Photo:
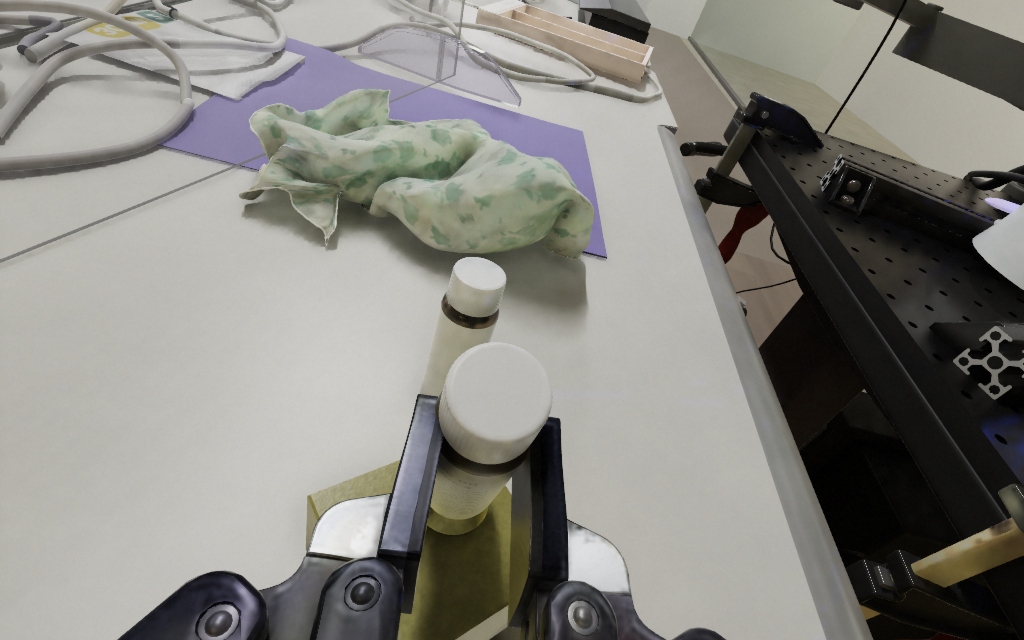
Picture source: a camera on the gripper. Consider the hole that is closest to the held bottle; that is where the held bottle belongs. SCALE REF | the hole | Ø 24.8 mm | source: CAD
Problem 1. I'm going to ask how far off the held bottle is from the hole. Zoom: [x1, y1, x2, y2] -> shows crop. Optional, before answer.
[250, 190, 700, 640]
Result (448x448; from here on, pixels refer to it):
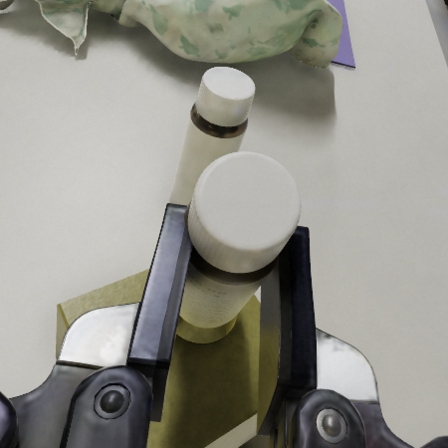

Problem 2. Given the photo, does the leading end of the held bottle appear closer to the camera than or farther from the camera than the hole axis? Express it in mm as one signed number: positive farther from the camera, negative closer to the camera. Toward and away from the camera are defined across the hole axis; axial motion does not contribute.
0.5

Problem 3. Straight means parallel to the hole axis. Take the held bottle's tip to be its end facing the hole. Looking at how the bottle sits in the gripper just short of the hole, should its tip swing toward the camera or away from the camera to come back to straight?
Its tip should swing 19° toward the camera.

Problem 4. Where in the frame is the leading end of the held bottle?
(207,290)

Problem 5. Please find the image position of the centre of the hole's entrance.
(201,306)

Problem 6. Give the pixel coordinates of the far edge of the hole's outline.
(212,276)

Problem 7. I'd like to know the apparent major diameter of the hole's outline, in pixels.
75 px

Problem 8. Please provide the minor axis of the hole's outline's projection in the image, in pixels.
68 px

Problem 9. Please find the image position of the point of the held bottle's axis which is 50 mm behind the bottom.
(229,242)

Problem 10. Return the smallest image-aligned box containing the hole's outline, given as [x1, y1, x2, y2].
[163, 273, 237, 343]

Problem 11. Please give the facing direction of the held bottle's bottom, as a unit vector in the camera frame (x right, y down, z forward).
[-0.19, 0.49, 0.85]

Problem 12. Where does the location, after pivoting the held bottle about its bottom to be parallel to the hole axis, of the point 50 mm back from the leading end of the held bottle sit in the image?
(247,187)

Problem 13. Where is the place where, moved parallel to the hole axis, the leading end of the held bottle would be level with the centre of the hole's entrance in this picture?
(202,305)

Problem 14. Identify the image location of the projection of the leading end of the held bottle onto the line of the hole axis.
(206,291)

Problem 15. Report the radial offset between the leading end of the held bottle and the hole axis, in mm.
0.6 mm
